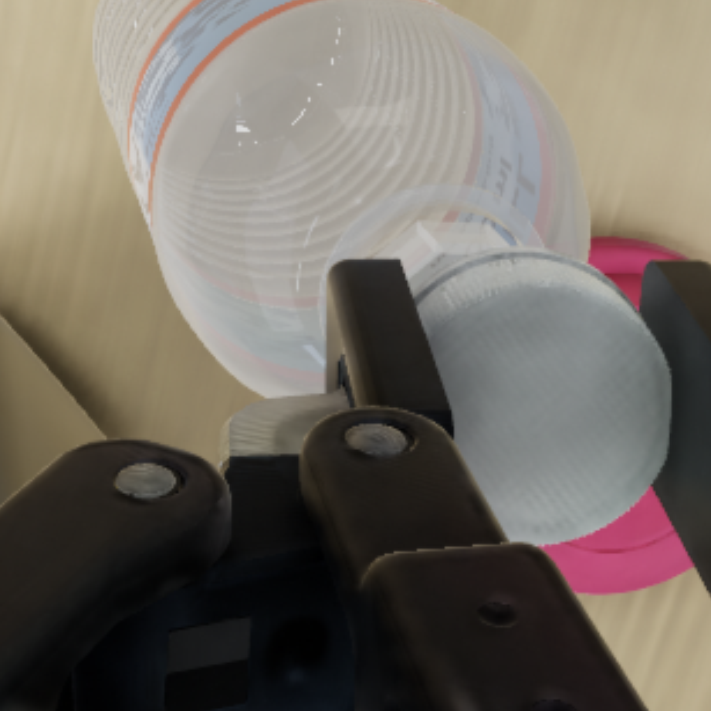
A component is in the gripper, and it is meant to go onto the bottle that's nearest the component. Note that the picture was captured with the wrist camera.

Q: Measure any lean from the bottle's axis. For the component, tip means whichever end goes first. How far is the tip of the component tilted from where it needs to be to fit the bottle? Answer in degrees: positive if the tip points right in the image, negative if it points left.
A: +8°
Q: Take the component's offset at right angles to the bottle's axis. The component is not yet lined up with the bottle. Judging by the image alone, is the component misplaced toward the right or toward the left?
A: Toward the left
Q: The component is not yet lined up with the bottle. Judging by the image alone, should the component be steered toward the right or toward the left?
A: Toward the right
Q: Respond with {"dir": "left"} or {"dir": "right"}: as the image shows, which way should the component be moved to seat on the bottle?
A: {"dir": "right"}
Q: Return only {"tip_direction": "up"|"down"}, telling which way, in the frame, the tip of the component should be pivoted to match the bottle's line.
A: {"tip_direction": "up"}
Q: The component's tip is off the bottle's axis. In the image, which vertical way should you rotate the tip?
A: Up
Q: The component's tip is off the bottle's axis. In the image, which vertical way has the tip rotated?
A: Down
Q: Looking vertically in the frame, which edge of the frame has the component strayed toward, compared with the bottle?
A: The top edge
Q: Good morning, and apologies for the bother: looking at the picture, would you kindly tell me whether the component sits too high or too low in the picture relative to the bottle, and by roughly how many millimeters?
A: Too high, by 4.9 mm
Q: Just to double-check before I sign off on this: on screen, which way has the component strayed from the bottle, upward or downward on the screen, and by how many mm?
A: Upward, 4.9 mm
